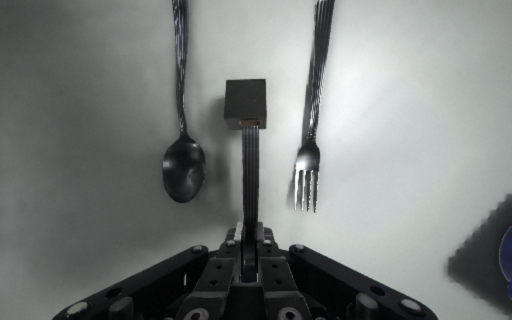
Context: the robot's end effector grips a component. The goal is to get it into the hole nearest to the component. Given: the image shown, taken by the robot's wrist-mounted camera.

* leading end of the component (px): (250, 125)
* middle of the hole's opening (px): (250, 123)
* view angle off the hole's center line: 58.9 degrees
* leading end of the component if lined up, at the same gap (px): (250, 125)
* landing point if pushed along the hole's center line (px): (250, 123)

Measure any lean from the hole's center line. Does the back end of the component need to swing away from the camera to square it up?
No

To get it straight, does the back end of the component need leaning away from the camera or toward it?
Toward the camera

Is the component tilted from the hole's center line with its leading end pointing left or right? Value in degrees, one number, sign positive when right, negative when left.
-0.6

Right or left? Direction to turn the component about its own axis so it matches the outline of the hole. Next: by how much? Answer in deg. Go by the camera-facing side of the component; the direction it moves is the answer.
left, 8.0 degrees

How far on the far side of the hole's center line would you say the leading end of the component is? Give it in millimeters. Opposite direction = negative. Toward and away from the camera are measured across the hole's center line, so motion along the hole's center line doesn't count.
-0.1
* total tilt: 34.5 degrees
